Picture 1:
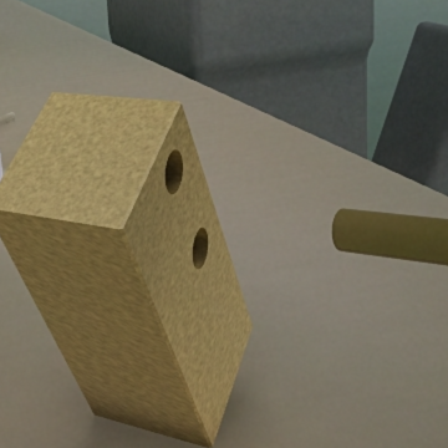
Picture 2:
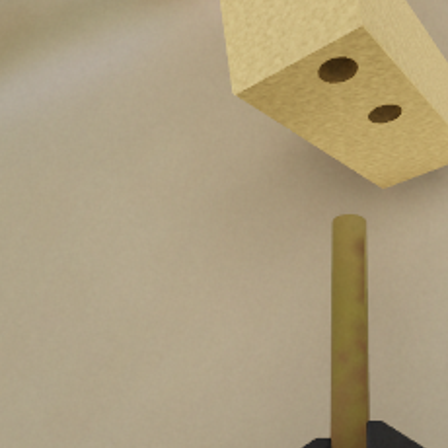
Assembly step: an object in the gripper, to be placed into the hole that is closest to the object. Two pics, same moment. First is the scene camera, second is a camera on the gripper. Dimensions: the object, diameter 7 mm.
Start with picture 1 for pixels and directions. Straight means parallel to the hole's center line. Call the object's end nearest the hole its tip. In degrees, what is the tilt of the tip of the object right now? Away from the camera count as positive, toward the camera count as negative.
+11°
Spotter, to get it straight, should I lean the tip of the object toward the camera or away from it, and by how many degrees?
Toward the camera, 11°
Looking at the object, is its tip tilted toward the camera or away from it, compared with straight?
away
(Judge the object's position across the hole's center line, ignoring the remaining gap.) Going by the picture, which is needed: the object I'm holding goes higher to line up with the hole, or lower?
higher
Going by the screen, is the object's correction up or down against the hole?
The correction is up on the screen.
